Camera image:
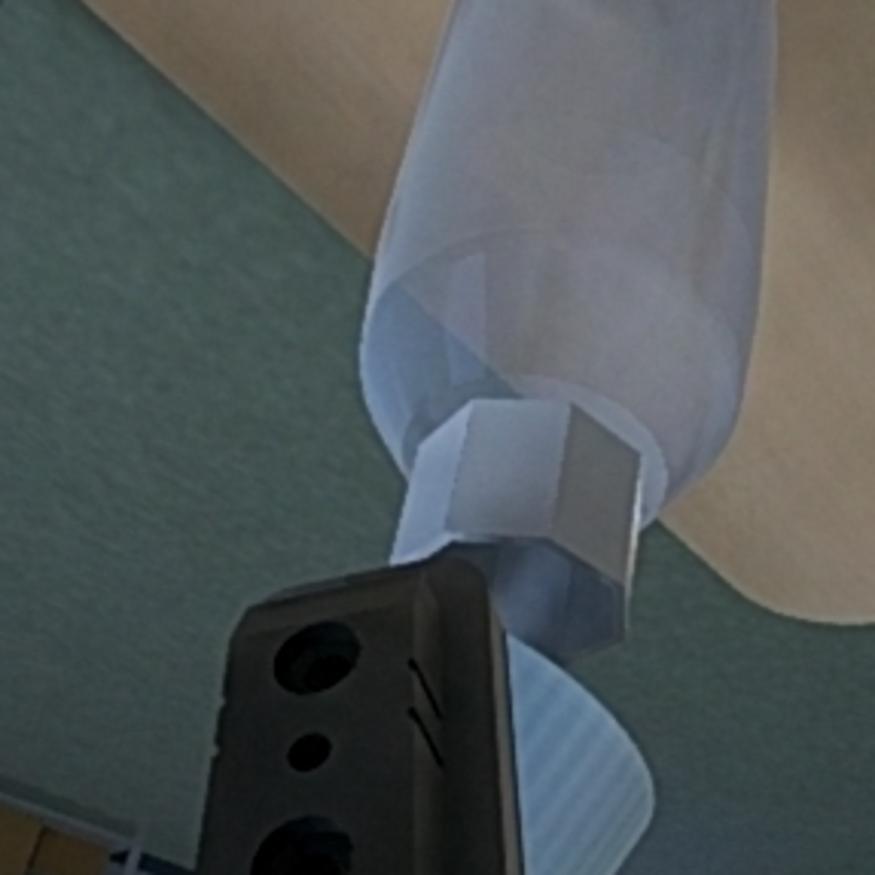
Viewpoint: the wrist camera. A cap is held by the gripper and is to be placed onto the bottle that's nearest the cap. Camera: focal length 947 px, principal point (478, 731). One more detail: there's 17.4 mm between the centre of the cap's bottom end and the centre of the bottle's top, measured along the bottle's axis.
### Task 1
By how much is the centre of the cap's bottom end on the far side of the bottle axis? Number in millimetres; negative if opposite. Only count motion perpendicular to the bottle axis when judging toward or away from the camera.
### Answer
-6.4

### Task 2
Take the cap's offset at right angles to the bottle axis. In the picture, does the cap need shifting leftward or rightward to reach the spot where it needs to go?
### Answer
It needs shifting leftward.

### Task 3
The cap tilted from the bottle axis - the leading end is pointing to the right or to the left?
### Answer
Right

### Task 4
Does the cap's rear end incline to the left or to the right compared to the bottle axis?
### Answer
Left
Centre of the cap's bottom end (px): (510, 721)
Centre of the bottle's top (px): (508, 606)
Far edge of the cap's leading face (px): (499, 780)
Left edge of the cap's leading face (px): (375, 634)
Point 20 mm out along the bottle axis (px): (479, 764)
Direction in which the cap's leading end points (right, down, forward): [0.56, -0.75, 0.35]
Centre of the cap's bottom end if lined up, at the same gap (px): (483, 742)
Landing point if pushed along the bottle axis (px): (534, 579)
